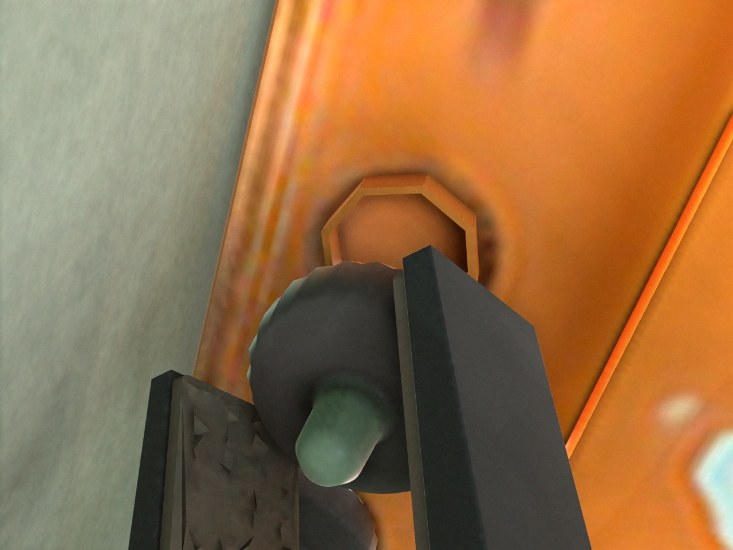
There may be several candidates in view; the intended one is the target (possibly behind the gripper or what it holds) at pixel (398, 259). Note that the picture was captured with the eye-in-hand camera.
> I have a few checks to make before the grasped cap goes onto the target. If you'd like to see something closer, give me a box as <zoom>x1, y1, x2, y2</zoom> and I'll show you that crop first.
<zoom>130, 100, 550, 520</zoom>
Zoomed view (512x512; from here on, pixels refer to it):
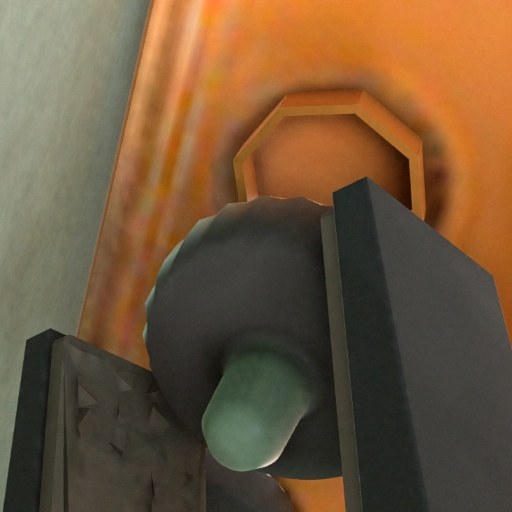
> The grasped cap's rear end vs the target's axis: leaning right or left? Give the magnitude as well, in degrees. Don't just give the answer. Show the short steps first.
Leading end at (301,321)
20 mm back along its center line: (248,422)
If it were straight, that would be at (268,418)
The difference has a component of 17.6 px left
At about 9.35 px/mm, that's 17.6 / 9.35 = 1.9 mm
Its rear end leans asin(1.9 / 20) = 5° that way, so its leading end points right
Final answer: Left, 5°
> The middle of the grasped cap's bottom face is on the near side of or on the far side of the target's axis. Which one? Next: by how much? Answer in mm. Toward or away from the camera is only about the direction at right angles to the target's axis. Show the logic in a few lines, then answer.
Leading end at (301,321), target at (327,193)
Gap along the axis ≈ 35.2 mm
Pushed straight on, it lands at (342,203)
Its miss has a component of 3.9 px to the far side
Scale that way ≈ 5.89 px/mm
Offset = 3.9 / 5.89 = 0.7 mm
Final answer: Far side, 0.7 mm
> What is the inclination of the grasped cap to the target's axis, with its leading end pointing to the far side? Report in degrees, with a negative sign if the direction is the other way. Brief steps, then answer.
Leading end at (301,321)
20 mm back along its center line: (248,422)
If it were straight, that would be at (268,418)
The difference has a component of 11.1 px to the far side
At about 7.43 px/mm, that's 11.1 / 7.43 = 1.5 mm
Its rear end leans asin(1.5 / 20) = 4° that way, so its leading end points to the near side
Final answer: -4
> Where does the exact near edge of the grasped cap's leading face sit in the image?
(343,203)
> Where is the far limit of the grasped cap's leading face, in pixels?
(264,424)
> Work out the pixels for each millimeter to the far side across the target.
5.9
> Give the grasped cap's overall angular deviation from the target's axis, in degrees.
7°
